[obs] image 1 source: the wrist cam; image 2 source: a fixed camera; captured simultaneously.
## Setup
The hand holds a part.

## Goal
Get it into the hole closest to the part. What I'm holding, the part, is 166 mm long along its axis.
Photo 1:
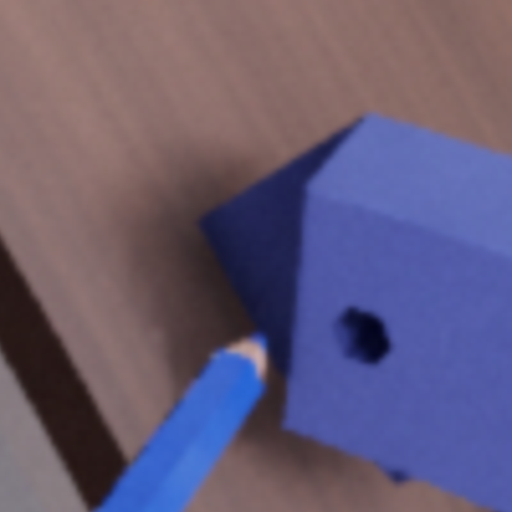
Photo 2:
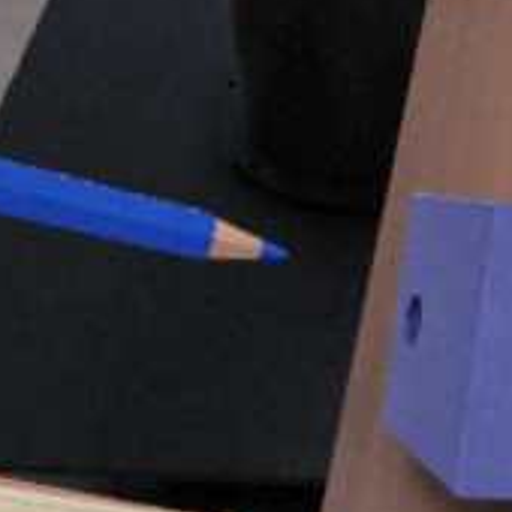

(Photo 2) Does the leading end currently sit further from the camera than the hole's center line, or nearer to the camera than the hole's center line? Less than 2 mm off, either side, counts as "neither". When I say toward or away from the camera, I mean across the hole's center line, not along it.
further
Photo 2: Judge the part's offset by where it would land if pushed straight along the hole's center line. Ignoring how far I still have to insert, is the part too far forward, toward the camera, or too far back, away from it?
It's too far back.
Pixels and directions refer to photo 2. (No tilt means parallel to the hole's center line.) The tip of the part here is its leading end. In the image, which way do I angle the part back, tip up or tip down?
Tip up
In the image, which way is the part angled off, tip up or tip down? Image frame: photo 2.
Tip down
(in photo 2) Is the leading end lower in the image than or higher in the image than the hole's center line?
higher
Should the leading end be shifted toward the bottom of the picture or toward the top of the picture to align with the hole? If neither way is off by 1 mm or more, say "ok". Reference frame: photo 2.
down
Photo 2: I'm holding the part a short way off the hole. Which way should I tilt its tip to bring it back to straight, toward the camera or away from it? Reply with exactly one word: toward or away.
toward
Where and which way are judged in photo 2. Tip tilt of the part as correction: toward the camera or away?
As correction, the tip should be tilted 6° toward the camera.
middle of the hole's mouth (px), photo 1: (361, 336)
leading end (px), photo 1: (261, 339)
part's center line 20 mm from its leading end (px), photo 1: (212, 408)
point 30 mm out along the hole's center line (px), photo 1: (278, 454)
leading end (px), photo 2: (285, 255)
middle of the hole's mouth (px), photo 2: (413, 319)
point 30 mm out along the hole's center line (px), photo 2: (201, 298)
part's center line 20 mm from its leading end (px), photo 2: (142, 220)
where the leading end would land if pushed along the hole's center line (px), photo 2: (405, 270)
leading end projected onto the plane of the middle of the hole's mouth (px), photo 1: (312, 274)
